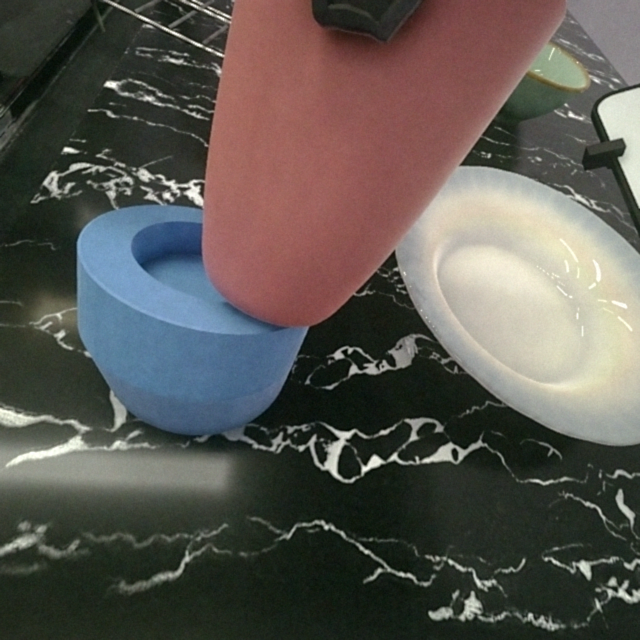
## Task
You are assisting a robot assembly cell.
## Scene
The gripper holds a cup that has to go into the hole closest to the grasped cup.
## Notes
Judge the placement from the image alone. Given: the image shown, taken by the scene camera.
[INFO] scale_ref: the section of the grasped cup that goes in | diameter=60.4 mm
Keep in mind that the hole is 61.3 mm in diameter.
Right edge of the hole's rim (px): (285, 278)
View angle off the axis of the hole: 61 degrees
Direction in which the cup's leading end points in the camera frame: [-0.42, 0.74, 0.52]
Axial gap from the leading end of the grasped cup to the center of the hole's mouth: 0.0019 m
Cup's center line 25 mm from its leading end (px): (293, 231)
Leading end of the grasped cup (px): (269, 286)
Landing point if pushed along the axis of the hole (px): (268, 290)
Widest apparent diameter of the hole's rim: 158 px
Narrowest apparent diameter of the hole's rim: 73 px
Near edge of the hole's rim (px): (197, 297)
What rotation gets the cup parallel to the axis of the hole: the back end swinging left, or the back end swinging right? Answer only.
Left
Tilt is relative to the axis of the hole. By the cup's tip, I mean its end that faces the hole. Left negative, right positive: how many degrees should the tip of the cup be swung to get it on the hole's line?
5°
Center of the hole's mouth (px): (214, 257)
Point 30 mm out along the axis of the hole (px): (229, 187)
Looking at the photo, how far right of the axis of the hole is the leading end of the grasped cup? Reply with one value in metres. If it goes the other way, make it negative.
0.0239
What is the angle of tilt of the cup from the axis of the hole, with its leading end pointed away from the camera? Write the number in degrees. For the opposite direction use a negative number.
0
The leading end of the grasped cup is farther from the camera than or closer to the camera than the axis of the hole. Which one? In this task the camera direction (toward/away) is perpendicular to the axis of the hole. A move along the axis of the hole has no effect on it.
Closer
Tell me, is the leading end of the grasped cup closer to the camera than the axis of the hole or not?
Yes
